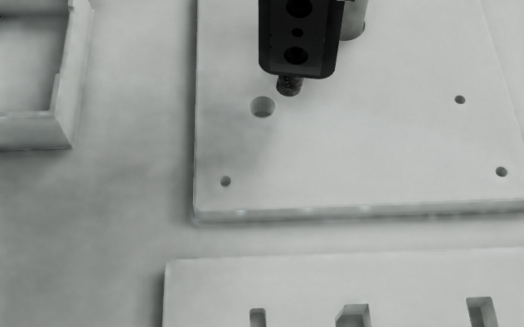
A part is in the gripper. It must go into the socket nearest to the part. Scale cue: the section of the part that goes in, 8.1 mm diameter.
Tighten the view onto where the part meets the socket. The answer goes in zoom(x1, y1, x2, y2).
zoom(230, 20, 360, 150)
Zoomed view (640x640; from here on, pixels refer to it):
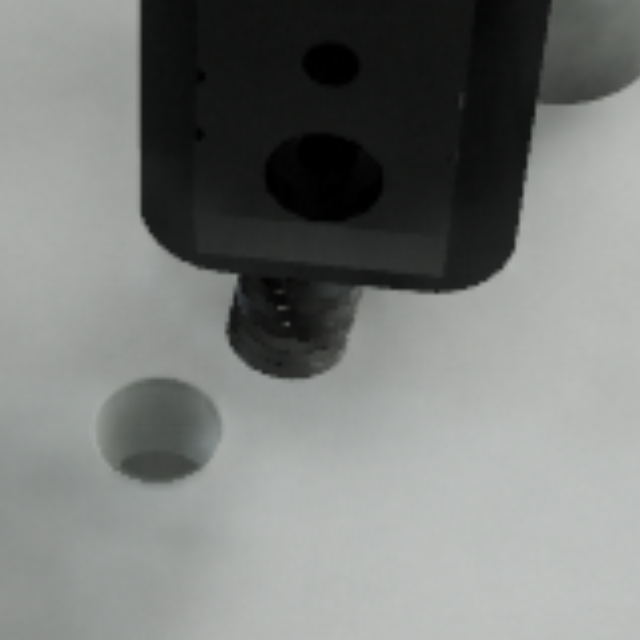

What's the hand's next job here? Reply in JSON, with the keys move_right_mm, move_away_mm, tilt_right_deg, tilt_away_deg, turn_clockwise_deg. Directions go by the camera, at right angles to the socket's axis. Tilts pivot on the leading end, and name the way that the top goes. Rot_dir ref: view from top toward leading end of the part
{"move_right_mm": -8.7, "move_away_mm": 1.1, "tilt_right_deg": -8, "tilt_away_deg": -5, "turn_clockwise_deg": 0}

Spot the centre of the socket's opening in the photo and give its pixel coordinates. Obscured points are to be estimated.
[157, 428]

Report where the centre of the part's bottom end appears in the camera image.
[285, 339]

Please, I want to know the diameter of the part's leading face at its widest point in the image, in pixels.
122 px

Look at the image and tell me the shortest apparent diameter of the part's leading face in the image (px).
89 px

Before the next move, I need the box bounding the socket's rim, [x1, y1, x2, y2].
[94, 378, 220, 480]

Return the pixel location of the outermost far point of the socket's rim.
[159, 377]

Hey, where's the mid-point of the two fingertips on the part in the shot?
[349, 46]

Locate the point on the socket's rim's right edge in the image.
[220, 430]

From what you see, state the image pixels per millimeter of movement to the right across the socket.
14.1

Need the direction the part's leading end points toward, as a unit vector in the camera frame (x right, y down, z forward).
[-0.14, 0.57, 0.81]

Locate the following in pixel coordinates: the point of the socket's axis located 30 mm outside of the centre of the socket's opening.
[157, 145]

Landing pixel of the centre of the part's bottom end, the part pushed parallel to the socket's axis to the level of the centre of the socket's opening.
[279, 445]
